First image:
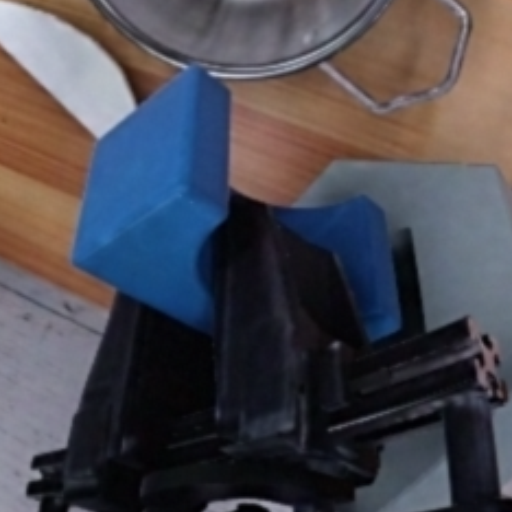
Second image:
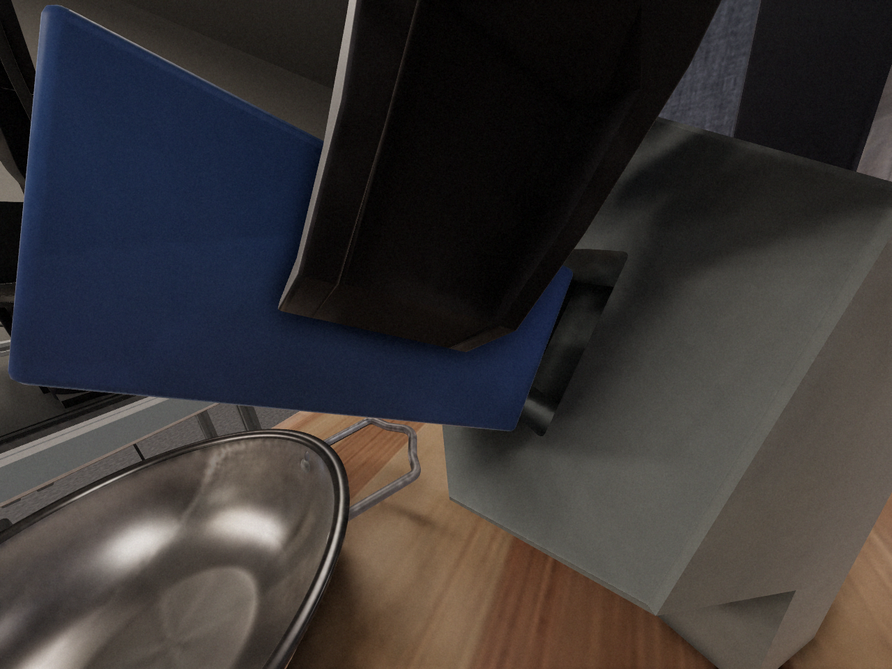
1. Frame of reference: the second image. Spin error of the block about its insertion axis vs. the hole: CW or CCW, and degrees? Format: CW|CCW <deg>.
CCW 2
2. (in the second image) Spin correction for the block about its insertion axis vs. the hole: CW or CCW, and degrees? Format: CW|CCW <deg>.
CW 2
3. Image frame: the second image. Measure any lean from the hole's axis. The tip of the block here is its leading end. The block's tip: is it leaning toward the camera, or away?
away
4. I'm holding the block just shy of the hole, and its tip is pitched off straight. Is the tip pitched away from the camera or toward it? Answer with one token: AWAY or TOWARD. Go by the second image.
AWAY
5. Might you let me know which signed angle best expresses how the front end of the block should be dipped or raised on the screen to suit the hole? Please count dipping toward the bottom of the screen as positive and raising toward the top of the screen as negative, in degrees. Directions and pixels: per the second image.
+2°
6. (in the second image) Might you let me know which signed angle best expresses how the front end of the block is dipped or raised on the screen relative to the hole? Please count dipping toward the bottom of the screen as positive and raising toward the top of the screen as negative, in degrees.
-2°
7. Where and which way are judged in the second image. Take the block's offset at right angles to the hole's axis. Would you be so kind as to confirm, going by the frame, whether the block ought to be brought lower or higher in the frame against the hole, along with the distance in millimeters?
Higher, 3.9 mm
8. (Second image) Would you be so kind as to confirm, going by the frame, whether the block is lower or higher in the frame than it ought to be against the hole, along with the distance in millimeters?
Lower, 3.9 mm
